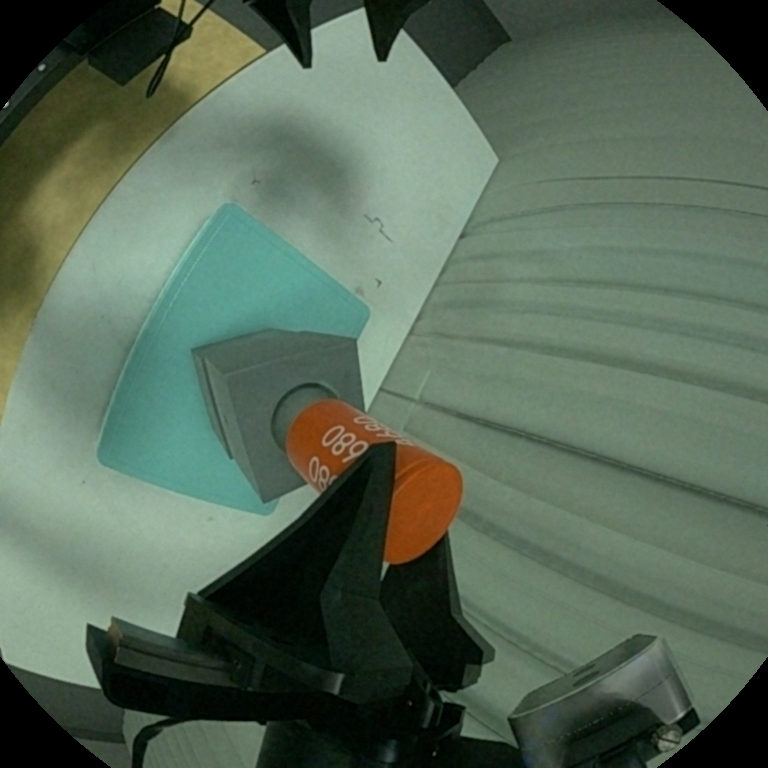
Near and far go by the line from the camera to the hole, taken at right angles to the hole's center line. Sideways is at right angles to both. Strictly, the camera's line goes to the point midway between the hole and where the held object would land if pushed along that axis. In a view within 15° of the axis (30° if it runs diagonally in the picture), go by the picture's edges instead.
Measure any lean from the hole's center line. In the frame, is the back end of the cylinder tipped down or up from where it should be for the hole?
down

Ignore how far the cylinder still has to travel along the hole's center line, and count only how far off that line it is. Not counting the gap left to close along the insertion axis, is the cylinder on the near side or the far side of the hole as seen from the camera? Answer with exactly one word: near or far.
near

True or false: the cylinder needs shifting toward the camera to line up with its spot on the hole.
False
